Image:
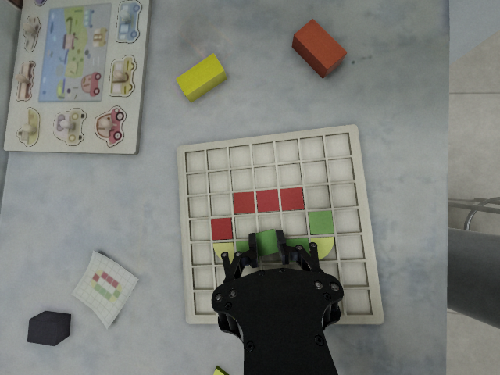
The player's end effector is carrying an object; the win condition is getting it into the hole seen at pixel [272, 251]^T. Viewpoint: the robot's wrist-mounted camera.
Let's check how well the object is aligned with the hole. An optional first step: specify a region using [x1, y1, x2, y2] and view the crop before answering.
[210, 190, 310, 290]
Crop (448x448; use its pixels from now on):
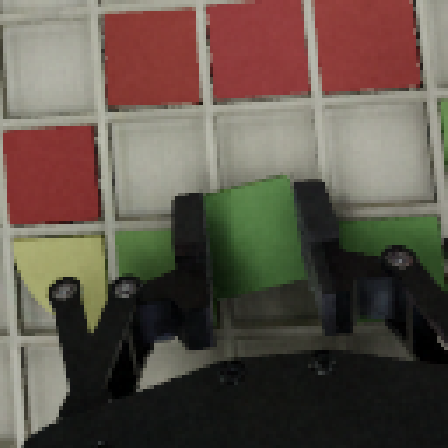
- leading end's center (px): (252, 233)
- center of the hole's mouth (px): (278, 274)
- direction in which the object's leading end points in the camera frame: [0.05, 0.10, 0.99]
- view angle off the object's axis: 15 deg
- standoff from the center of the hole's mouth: 3.2 mm
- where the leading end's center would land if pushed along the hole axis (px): (252, 230)
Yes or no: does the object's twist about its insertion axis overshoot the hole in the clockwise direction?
No
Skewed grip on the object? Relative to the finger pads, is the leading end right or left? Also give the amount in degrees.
Unclear from this view: somewhere between 10 deg left and 46 deg right. I'd look again from closer, or from another side.
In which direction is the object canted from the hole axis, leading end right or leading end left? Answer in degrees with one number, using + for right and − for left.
-4
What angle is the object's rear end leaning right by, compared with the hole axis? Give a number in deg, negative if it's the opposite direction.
4
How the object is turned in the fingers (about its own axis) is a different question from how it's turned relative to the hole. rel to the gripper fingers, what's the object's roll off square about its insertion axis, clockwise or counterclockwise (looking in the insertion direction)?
counterclockwise
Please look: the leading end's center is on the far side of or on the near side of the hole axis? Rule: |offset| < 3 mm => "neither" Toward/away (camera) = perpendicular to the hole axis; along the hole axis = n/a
near side
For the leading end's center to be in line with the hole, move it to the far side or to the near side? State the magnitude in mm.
far side, 11.8 mm
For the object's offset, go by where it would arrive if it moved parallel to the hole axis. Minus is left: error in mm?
-6.2 mm
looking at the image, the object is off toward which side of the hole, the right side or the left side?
the left side
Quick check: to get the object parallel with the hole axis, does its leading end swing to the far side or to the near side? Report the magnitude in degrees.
near side, 3 deg
